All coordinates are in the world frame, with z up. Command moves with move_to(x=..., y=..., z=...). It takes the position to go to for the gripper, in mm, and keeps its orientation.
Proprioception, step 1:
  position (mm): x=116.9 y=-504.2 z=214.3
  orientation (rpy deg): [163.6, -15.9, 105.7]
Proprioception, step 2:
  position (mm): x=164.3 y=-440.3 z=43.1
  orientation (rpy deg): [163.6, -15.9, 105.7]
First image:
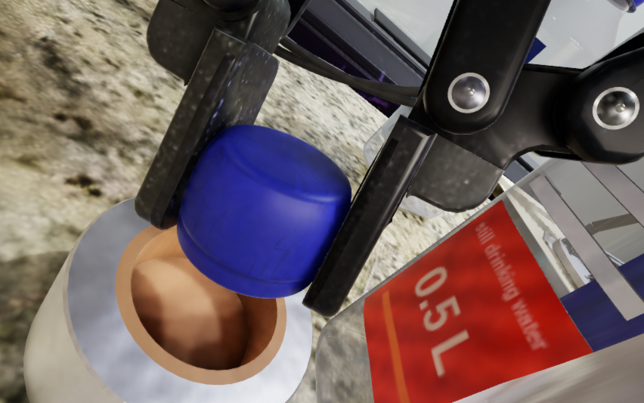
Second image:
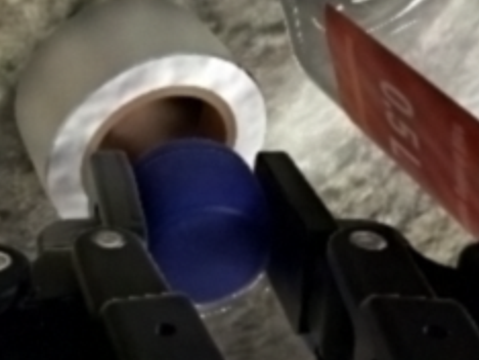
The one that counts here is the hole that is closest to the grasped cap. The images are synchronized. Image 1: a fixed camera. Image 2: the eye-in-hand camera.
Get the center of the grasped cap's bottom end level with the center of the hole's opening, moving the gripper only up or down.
move_to(x=164.3, y=-440.3, z=28.3)

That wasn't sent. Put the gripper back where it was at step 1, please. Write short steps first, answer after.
Now at x=164.3 y=-440.3 z=43.1
Move by x=-47.4 y=-63.9 z=171.2
x: 164.3 - 47.4 = 116.9
y: -440.3 - 63.9 = -504.2
z: 43.1 + 171.2 = 214.3
Final answer: move_to(x=116.9, y=-504.2, z=214.3)

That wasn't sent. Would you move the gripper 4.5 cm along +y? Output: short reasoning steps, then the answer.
Now at x=164.3 y=-440.3 z=43.1
Move by x=0.0 y=45.0 z=0.0
x: 164.3 + 0.0 = 164.3
y: -440.3 + 45.0 = -395.3
z: 43.1 + 0.0 = 43.1
Final answer: move_to(x=164.3, y=-395.3, z=43.1)
